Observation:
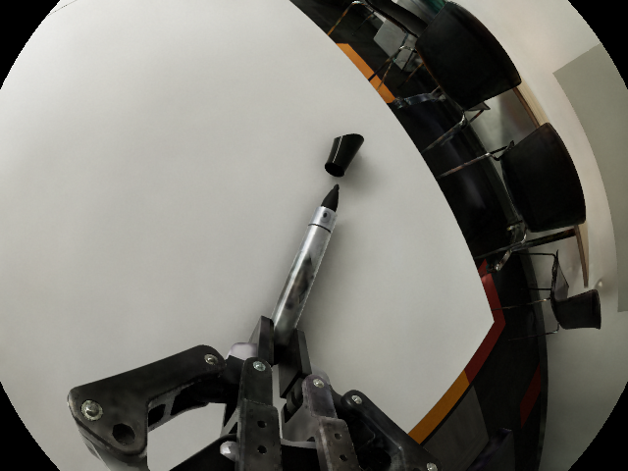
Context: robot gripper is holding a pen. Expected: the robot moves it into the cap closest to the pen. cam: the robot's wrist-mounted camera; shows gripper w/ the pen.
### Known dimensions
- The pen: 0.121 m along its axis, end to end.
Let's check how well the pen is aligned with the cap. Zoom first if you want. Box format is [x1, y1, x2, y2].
[300, 130, 400, 230]
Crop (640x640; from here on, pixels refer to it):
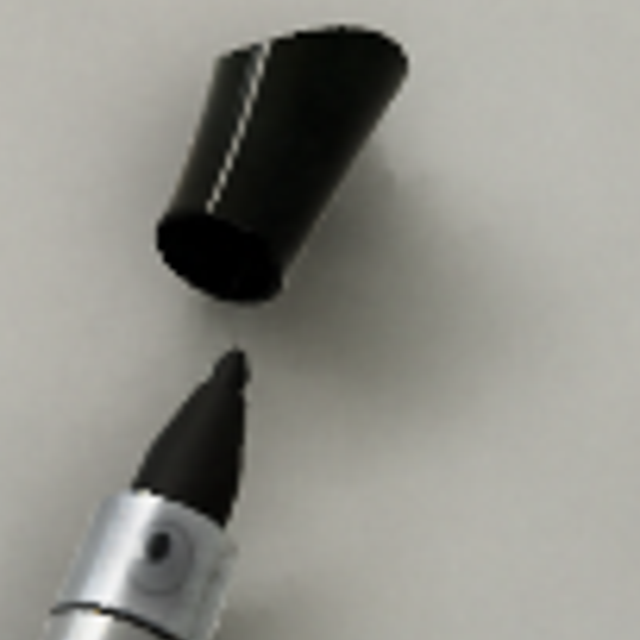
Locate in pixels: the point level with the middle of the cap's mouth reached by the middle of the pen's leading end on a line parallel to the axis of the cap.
(278, 275)
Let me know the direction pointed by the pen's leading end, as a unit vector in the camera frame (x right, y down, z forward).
[0.35, -0.88, 0.33]
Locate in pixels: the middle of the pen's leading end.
(239, 349)
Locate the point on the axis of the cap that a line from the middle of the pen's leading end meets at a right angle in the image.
(178, 330)
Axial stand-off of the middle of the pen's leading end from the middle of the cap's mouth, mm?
11 mm
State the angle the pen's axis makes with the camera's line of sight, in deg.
57
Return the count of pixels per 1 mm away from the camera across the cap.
5.1
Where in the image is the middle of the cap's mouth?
(218, 257)
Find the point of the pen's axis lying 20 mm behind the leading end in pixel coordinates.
(179, 504)
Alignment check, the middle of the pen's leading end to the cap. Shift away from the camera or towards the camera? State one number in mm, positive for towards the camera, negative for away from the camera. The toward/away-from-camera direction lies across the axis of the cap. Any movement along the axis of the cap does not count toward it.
-2
